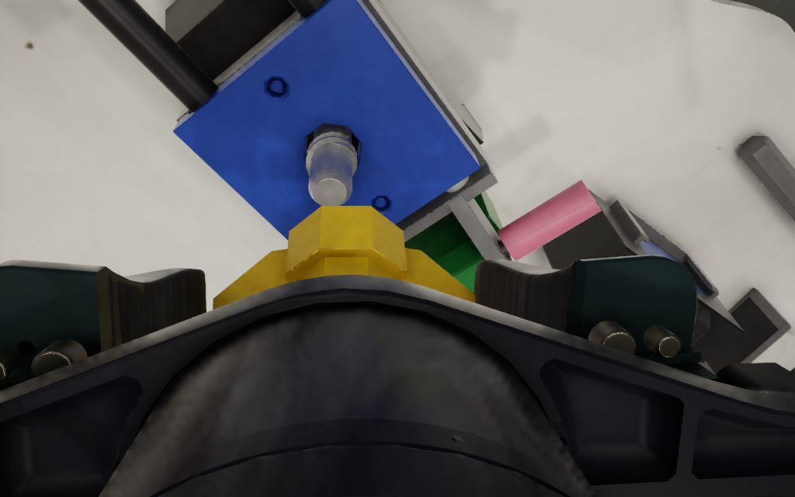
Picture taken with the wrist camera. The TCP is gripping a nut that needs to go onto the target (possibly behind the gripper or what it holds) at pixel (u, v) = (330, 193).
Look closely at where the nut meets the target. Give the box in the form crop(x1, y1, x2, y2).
crop(230, 140, 450, 360)
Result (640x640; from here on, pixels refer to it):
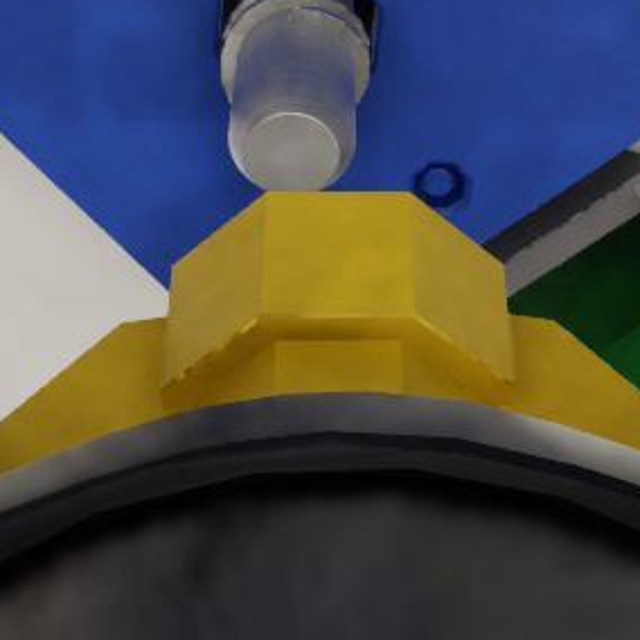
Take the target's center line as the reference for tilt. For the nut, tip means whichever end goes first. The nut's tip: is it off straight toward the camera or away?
Toward, by 9.9°.
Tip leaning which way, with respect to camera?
Toward the camera.
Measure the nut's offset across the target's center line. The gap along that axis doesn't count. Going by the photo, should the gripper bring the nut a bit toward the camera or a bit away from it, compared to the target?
A bit away from the camera, 2.7 mm.
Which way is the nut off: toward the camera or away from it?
Toward the camera, 2.7 mm.
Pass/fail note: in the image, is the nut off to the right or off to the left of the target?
Off to the right
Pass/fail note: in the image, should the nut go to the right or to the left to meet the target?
To the left
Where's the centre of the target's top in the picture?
(291, 156)
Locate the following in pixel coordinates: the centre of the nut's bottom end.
(339, 309)
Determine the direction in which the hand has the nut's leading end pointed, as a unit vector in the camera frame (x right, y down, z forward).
[-0.06, -0.71, 0.71]
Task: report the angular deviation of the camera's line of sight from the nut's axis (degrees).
44.7
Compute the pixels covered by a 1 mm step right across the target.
8.1
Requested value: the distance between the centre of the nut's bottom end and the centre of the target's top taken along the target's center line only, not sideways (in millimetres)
37.0
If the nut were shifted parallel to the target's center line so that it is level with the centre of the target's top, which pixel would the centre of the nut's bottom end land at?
(339, 138)
